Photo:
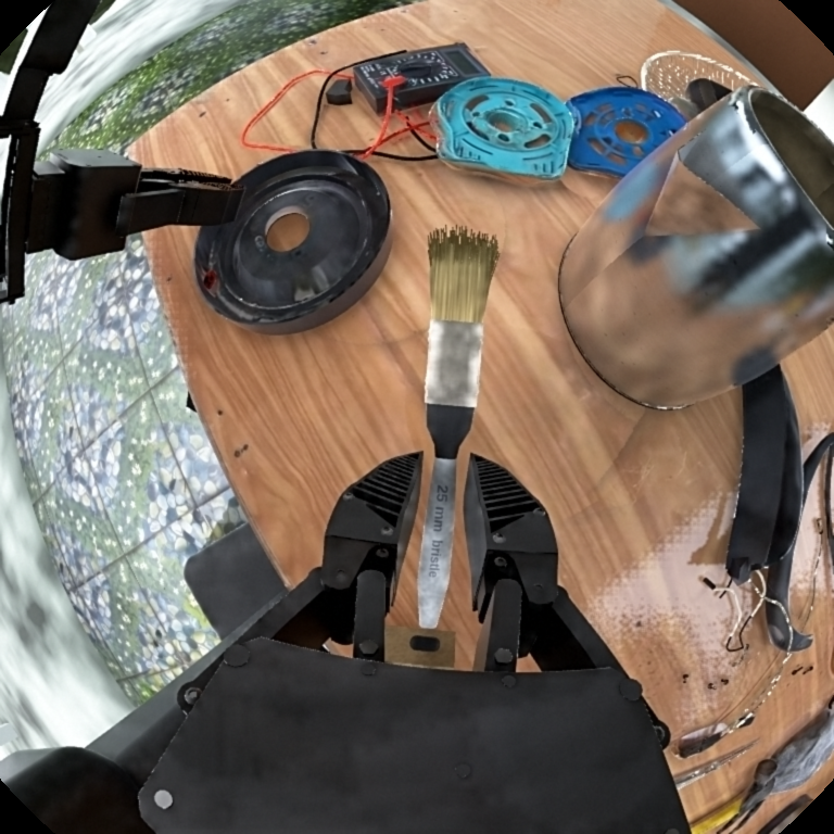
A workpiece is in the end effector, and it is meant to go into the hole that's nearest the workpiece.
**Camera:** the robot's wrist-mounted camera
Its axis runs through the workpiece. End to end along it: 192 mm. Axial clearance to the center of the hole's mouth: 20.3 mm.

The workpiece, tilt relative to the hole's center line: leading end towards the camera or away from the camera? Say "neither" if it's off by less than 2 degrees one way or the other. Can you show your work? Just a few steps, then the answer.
If it were straight, the workpiece would be seen about 33° from end-on
It's seen about 48° from end-on
Its rear end leans 48 - 33 = 15° away from the camera, so its leading end points towards the camera
Answer: towards
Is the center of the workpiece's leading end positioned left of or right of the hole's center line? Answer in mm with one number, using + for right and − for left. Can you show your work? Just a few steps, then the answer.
Leading end at x=428, y=624, hole at x=424, y=643
Gap along the axis ≈ 20.3 mm
Pushed straight in, it lands at x=425, y=643
Its miss has a component of 0.6 px right
Scale that way ≈ 1.77 px/mm
Offset = 0.6 / 1.77 = 0.3 mm
Answer: 0.3
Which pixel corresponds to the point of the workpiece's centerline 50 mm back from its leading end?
x=436, y=546
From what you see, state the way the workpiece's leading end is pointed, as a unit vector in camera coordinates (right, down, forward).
[-0.07, 0.98, 0.19]
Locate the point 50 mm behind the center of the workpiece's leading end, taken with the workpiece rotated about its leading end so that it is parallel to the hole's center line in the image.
x=435, y=563
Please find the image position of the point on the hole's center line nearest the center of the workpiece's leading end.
x=427, y=625
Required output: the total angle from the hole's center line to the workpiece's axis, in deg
15 degrees
